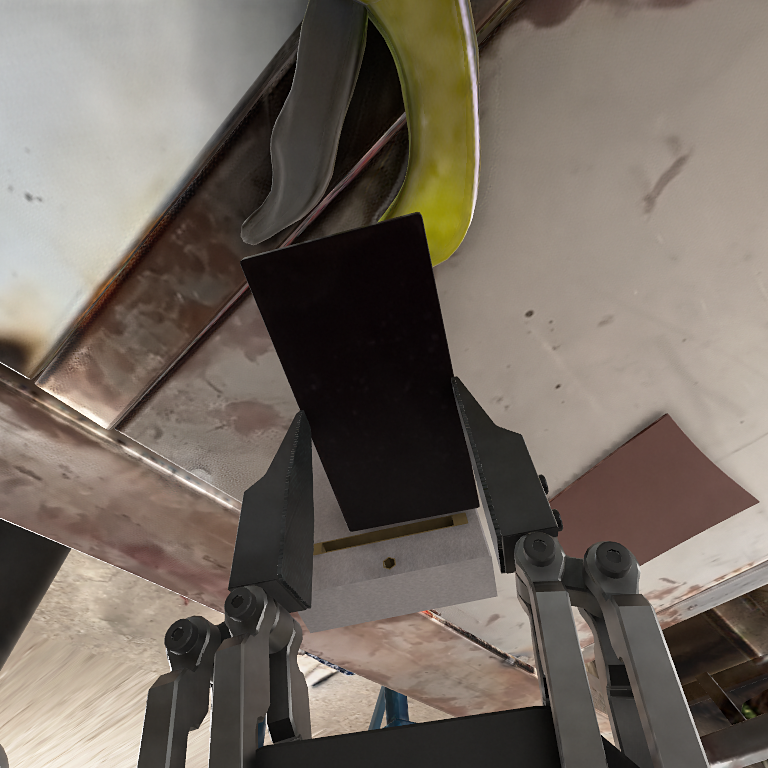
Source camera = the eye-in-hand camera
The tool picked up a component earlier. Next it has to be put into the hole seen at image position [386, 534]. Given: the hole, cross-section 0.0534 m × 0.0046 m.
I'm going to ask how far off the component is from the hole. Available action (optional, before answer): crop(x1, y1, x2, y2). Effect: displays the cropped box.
crop(220, 120, 690, 590)
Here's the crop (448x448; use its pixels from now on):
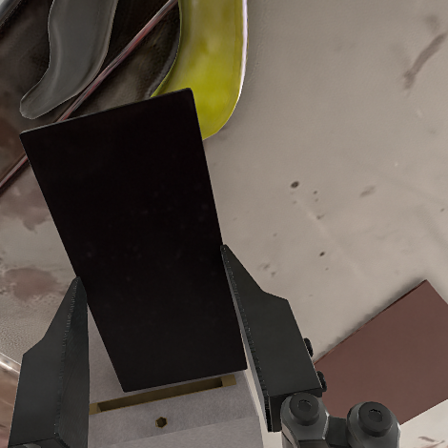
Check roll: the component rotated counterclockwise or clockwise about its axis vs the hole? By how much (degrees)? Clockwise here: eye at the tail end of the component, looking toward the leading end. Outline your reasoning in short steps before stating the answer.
Across its leading end, its midline runs from (123, 391) to (247, 367)
Matched to the hole, that would run from (123, 392) to (247, 365)
So it's rolled about 2° clockwise
Answer: clockwise, 2°
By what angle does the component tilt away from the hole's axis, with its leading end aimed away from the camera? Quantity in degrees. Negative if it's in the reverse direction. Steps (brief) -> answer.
Leading end at (184, 379)
50 mm back along its center line: (154, 280)
If it were straight, that would be at (158, 286)
The difference has a component of 6.5 px farther from the camera
At about 1.75 px/mm, that's 6.5 / 1.75 = 3.7 mm
Its tail end leans asin(3.7 / 50) = 4° that way, so its leading end points closer to the camera
Answer: -4
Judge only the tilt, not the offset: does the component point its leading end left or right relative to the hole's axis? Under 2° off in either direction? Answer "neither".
neither
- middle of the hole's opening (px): (158, 395)
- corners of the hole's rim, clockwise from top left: (96, 403), (220, 377), (223, 386), (96, 412)
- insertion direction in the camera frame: [0.22, 0.81, 0.55]
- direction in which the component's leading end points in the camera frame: [0.24, 0.84, 0.49]
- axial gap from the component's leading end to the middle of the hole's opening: 4.8 mm
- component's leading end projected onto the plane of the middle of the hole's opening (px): (186, 386)
